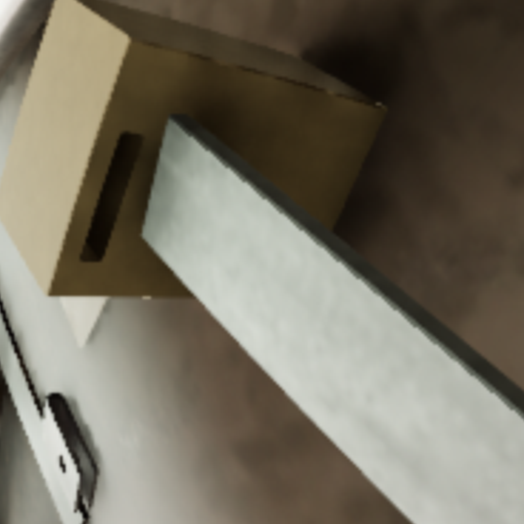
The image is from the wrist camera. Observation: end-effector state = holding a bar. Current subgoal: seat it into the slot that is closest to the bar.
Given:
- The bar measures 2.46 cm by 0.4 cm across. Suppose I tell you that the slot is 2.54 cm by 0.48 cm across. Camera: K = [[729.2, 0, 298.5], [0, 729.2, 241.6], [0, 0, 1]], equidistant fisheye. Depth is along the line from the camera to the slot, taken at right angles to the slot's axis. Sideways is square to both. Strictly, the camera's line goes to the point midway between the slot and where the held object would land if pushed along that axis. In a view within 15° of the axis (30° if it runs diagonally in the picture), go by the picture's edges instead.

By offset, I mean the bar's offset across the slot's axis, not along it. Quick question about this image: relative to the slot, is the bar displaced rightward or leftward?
It's displaced rightward.
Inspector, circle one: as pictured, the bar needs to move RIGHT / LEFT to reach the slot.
Left
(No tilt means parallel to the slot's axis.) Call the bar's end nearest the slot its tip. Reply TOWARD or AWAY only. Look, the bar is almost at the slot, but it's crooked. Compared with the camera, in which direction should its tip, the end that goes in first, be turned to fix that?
AWAY
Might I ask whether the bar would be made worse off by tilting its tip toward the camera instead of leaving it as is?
Yes
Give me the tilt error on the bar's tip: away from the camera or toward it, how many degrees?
Toward the camera, 4°
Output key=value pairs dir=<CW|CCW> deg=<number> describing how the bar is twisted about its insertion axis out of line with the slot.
dir=CCW deg=10
